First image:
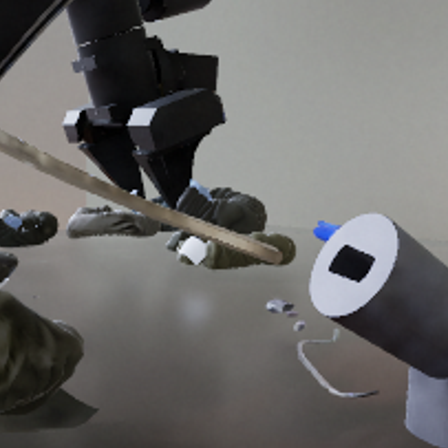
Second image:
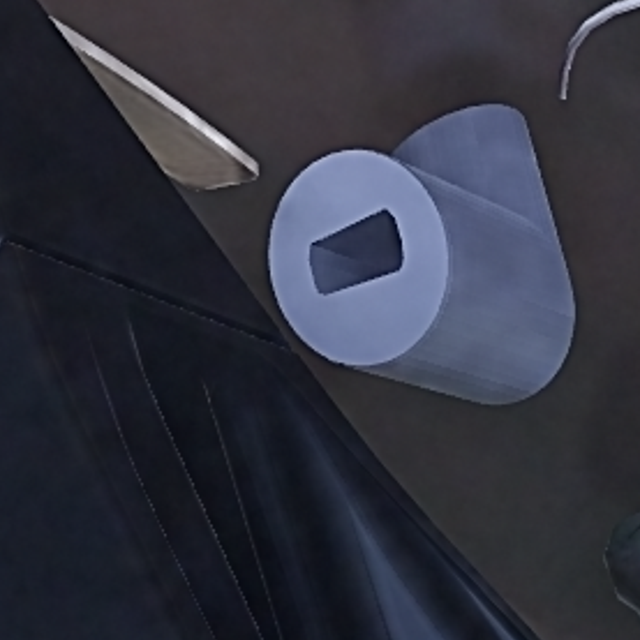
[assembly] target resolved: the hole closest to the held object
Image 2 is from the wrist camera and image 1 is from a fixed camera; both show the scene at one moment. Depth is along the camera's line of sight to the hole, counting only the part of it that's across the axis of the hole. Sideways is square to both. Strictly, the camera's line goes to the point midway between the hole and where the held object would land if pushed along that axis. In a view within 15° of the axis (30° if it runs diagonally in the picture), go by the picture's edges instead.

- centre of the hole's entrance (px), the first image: (351, 263)
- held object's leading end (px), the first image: (281, 257)
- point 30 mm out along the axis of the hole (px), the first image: (184, 147)
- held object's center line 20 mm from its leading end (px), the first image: (139, 199)
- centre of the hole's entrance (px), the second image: (355, 254)
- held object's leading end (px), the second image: (235, 180)
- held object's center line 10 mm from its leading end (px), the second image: (168, 138)
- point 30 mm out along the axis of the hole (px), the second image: (170, 187)
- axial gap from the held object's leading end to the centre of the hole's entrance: 12.5 mm
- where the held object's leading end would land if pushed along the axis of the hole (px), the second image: (307, 207)
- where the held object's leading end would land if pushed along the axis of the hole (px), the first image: (346, 299)
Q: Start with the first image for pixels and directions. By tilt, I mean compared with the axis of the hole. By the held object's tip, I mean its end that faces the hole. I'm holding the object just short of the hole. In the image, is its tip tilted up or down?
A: Up
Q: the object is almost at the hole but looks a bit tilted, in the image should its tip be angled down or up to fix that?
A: its tip should be angled down.
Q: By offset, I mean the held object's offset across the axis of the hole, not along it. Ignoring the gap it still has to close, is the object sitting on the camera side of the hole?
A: Yes
